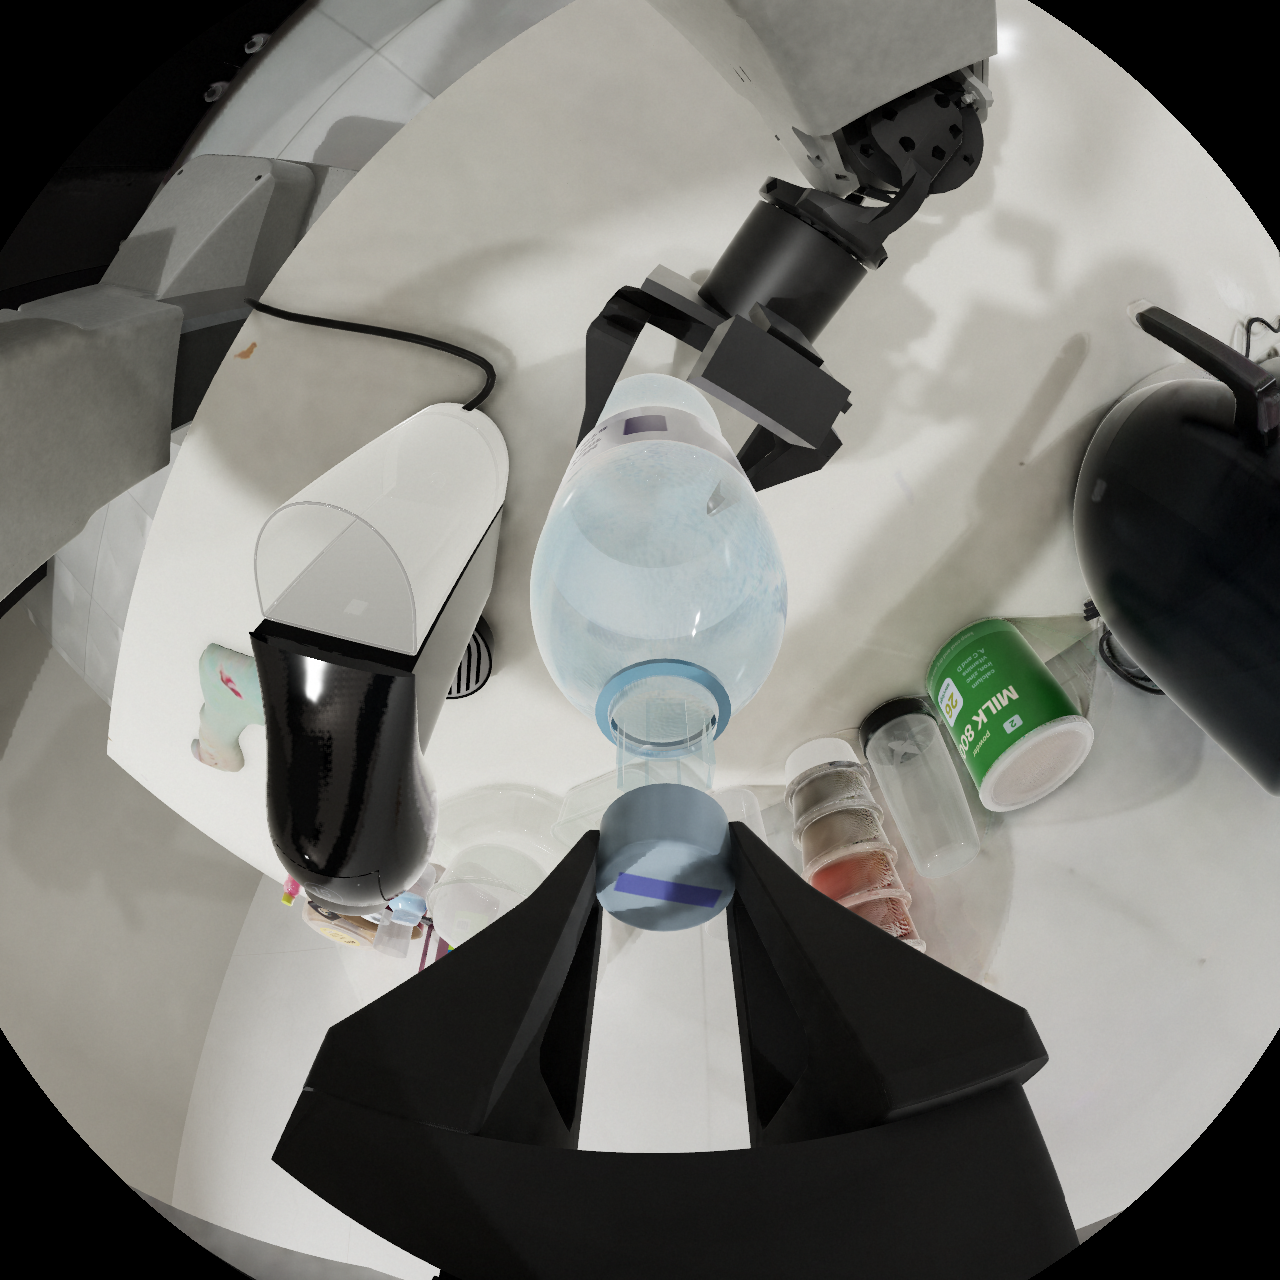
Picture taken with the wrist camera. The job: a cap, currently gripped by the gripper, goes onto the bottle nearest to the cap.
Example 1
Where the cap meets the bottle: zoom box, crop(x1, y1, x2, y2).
crop(500, 690, 780, 970)
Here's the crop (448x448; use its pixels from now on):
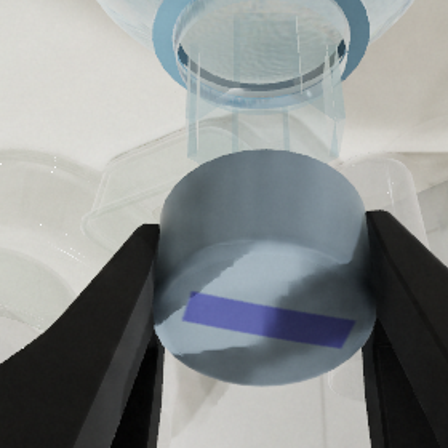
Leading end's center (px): (263, 231)
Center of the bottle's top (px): (264, 138)
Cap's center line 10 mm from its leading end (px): (264, 282)
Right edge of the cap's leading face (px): (367, 227)
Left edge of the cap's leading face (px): (159, 232)
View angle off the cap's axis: 42°
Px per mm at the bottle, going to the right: 7.4
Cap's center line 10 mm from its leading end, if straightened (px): (264, 295)
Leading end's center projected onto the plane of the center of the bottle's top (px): (262, 178)
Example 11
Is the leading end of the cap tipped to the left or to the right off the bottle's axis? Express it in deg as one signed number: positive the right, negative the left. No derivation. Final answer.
0
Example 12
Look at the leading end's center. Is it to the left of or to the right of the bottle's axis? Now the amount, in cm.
0.1 cm left
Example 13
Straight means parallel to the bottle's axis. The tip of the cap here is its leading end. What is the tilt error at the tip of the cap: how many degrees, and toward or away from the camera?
17° away from the camera
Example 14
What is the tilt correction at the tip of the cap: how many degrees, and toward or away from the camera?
17° toward the camera
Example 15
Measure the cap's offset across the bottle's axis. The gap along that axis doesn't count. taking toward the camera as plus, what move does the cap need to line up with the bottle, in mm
+10 mm
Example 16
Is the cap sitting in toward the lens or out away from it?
out
